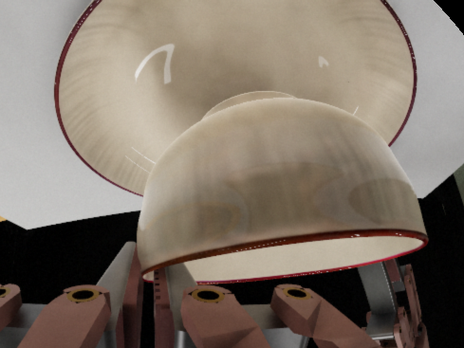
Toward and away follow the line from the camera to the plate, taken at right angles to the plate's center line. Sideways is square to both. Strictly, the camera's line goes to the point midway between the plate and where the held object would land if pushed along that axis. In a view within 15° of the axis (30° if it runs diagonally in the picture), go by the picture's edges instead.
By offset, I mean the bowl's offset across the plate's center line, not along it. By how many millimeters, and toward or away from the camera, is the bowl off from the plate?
4.2 mm toward the camera.
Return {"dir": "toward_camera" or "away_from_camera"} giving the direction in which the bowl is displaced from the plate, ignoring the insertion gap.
{"dir": "toward_camera"}
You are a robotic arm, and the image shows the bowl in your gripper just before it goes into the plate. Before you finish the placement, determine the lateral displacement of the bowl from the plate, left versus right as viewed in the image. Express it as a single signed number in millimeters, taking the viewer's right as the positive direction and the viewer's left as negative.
+2.6 mm
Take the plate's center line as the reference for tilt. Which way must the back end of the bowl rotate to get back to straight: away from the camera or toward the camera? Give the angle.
Toward the camera, 5.5°
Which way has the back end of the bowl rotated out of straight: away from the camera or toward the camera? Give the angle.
Away from the camera, 5.5°
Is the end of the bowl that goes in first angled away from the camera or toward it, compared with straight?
toward
